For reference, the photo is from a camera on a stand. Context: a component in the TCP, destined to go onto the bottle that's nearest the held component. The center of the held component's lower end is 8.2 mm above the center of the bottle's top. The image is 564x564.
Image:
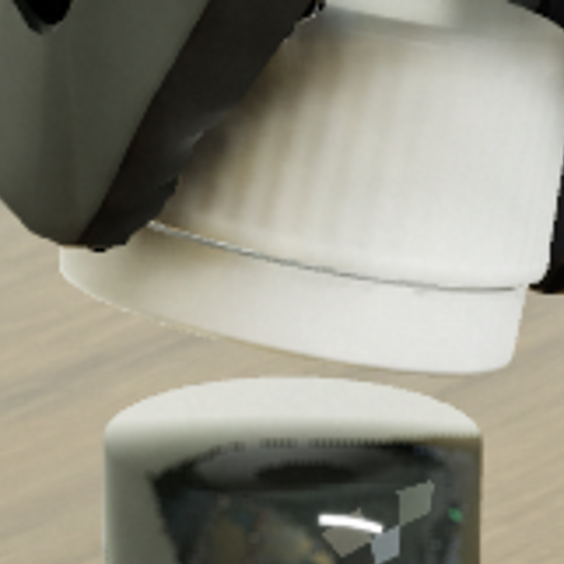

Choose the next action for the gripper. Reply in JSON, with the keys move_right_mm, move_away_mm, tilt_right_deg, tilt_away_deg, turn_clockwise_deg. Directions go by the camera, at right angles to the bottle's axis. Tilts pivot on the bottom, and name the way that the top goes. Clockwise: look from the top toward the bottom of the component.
{"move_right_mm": 0.6, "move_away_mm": 0.8, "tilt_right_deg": -12, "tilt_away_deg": -9, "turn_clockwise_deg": 0}
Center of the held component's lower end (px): [283, 317]
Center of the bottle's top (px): [292, 438]
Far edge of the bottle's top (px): [293, 375]
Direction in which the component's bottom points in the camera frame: [-0.21, 0.95, 0.21]
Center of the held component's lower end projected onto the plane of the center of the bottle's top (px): [283, 442]
